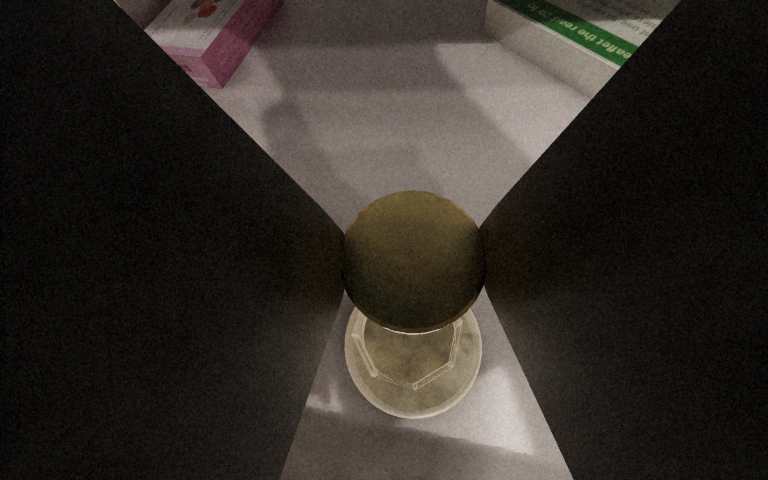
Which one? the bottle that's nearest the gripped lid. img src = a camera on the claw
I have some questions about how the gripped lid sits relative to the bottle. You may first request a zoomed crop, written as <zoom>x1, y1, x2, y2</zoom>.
<zoom>230, 150, 540, 460</zoom>
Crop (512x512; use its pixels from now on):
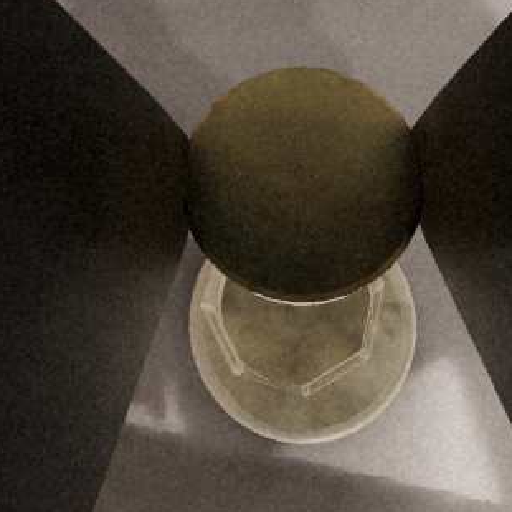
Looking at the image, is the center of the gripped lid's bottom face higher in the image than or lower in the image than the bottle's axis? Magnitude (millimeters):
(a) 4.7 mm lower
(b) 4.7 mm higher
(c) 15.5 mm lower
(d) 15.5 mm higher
d
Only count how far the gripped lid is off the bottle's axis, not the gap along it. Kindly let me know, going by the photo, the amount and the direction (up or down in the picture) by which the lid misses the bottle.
Up, 15.5 mm
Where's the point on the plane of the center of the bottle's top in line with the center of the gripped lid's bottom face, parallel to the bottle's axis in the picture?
[302, 206]
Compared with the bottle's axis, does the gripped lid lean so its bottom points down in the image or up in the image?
up
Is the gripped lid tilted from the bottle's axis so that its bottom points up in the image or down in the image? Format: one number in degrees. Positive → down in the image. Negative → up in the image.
-7
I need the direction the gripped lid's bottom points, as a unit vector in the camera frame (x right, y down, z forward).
[0.08, 0.32, 0.94]
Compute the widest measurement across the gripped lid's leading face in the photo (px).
221
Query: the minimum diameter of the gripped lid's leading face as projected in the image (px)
213
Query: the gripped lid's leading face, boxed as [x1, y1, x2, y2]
[191, 90, 411, 304]
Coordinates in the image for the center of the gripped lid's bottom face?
[300, 190]
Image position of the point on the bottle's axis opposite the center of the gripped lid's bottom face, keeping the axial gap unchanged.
[288, 284]
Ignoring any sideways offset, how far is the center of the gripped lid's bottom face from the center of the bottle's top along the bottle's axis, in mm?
Hard to tell when looking along the axis: about 1 to 12 mm. A side view would help.
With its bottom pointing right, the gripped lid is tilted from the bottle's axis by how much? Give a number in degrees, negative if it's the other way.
-3
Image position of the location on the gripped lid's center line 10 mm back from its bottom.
[300, 174]
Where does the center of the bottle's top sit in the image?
[291, 294]
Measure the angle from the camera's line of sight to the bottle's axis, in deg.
11
